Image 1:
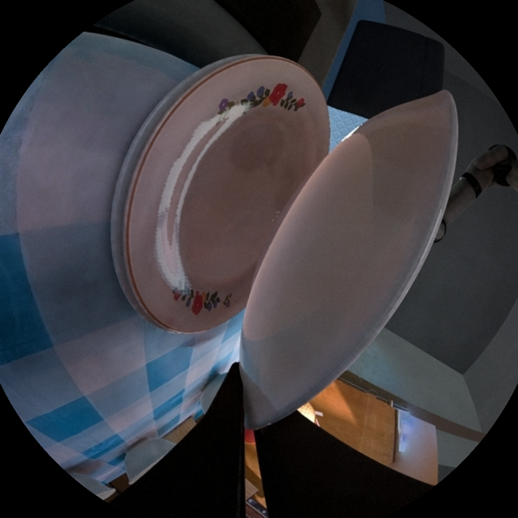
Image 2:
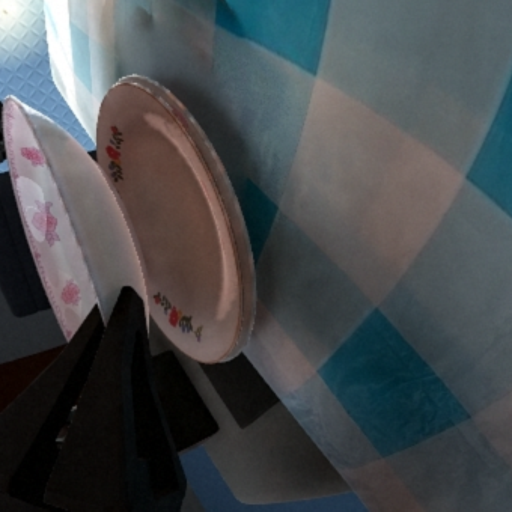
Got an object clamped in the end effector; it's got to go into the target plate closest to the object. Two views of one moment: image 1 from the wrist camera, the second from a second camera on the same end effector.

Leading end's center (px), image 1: (311, 237)
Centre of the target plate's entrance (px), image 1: (268, 217)

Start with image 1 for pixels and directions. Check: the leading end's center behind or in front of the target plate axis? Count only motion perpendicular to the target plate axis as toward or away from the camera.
Behind
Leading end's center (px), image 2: (105, 241)
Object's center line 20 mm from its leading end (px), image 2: (72, 252)
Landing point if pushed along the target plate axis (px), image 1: (270, 217)
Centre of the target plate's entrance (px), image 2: (151, 226)

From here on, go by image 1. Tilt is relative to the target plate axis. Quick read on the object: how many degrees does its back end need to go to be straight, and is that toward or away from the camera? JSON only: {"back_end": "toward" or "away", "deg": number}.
{"back_end": "away", "deg": 3}

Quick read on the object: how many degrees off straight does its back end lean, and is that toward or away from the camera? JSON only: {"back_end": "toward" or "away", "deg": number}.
{"back_end": "toward", "deg": 3}
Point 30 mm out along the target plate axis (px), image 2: (103, 243)

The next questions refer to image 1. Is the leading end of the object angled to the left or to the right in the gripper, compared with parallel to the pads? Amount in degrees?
45° left

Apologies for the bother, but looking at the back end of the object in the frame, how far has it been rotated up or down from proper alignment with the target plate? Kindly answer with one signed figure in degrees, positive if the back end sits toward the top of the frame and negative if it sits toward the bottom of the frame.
-3°
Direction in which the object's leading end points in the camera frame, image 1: [-0.75, -0.52, 0.40]
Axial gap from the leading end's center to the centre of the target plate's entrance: 2.81 cm

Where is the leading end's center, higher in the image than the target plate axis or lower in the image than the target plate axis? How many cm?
0.08 cm higher
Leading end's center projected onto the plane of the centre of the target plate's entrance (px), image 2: (149, 225)
